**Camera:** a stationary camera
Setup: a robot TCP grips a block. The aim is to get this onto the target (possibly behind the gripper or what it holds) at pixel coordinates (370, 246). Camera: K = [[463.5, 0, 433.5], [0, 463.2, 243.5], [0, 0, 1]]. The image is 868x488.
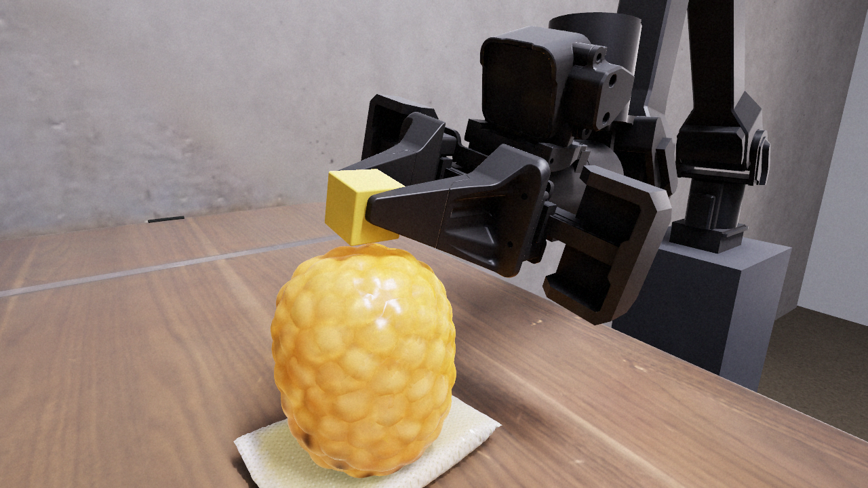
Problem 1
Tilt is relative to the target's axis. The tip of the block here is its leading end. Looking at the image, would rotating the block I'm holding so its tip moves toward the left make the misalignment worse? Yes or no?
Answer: Yes

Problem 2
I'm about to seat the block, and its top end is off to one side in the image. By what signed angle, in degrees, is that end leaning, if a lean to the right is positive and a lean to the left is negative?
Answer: 8°

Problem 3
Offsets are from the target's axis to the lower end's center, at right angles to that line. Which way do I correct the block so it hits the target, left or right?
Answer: right

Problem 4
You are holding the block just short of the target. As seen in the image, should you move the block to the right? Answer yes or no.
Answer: Yes

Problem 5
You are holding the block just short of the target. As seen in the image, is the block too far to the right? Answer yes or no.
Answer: No

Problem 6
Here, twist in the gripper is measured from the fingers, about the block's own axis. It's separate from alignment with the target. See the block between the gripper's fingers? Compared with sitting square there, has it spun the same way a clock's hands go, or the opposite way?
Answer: It has spun the same way as a clock's hands, by 5°.

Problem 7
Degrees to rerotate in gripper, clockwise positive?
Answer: -5°

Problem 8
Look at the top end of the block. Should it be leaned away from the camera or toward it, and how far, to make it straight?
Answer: Away from the camera, 9 degrees

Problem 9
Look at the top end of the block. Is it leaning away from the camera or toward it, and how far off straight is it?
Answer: Toward the camera, 9 degrees

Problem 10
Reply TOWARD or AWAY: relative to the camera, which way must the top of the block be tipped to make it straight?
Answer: AWAY
